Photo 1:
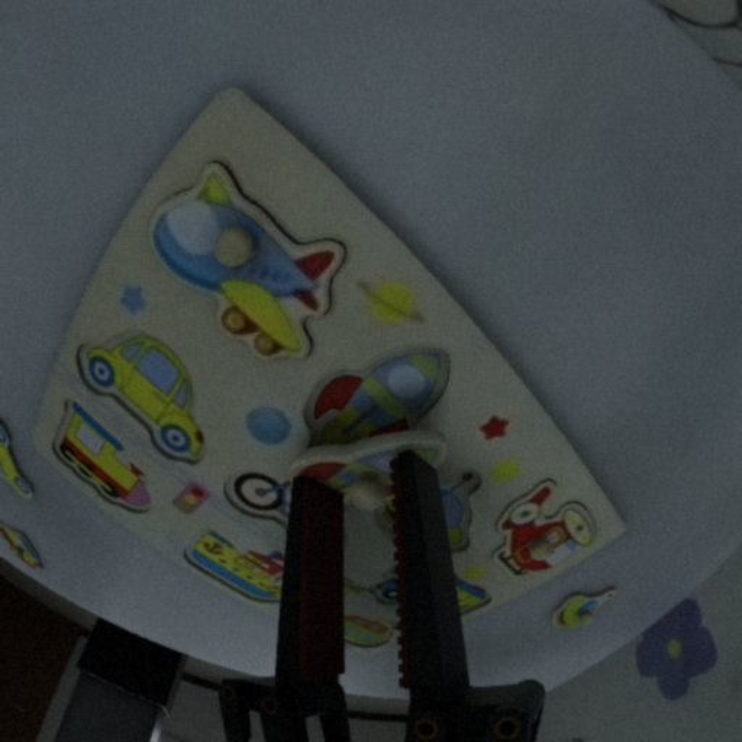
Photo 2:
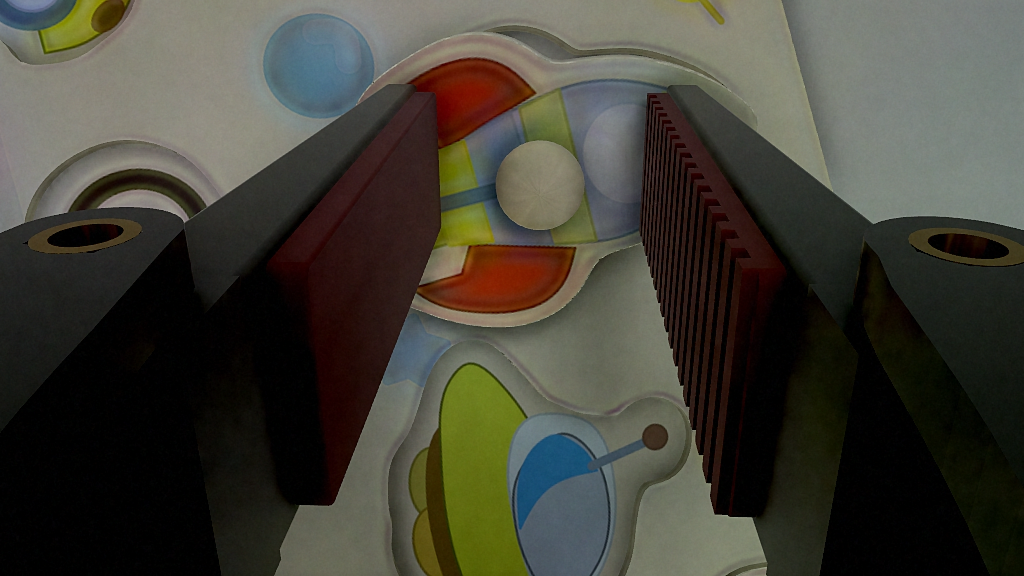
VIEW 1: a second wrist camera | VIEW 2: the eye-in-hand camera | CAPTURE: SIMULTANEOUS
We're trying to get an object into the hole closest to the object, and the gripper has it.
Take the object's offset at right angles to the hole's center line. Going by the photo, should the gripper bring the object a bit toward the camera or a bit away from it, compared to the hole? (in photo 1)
A bit toward the camera, 12.0 mm.

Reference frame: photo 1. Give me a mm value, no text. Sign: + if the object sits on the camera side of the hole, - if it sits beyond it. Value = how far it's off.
-12.0

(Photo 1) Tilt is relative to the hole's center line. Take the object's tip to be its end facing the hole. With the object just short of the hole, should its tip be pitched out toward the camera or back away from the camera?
Back away from the camera

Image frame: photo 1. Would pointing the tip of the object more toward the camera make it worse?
Yes

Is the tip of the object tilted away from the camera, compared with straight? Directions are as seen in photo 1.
No

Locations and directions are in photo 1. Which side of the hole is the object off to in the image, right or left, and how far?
Left, 3.6 mm

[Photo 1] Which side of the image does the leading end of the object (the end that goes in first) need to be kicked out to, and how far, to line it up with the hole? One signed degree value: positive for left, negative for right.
-2°

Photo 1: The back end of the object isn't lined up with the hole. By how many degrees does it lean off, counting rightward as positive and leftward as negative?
+2°

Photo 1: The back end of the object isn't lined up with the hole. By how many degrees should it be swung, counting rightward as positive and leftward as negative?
-2°
